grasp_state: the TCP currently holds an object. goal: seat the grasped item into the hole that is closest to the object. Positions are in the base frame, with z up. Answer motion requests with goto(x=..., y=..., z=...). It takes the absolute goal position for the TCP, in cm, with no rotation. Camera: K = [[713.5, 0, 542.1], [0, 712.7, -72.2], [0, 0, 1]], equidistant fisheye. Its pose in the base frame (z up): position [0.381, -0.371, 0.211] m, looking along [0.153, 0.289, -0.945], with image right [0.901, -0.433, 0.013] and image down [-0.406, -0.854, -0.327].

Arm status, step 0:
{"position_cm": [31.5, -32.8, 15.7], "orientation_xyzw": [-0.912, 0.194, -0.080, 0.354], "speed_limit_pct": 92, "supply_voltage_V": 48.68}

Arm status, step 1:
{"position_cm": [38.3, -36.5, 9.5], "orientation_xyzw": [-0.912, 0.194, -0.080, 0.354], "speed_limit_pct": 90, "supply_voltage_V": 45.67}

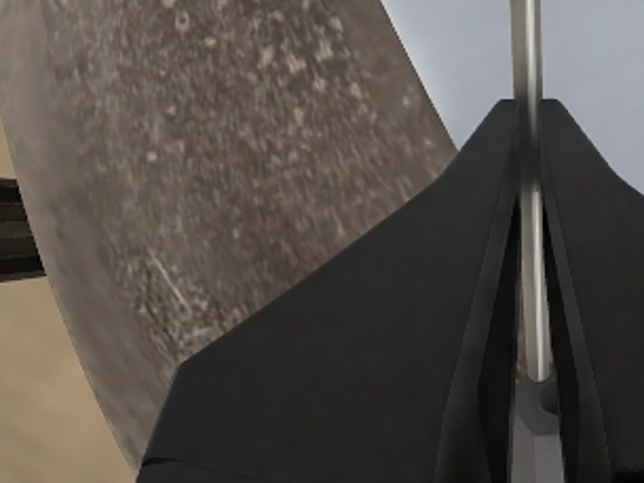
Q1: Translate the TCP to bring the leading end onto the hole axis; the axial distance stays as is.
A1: goto(x=38.7, y=-36.8, z=9.7)
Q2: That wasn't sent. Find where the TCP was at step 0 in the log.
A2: [31.5, -32.8, 15.7]
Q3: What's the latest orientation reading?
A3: [-0.912, 0.194, -0.080, 0.354]
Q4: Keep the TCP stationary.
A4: goto(x=38.3, y=-36.5, z=9.5)
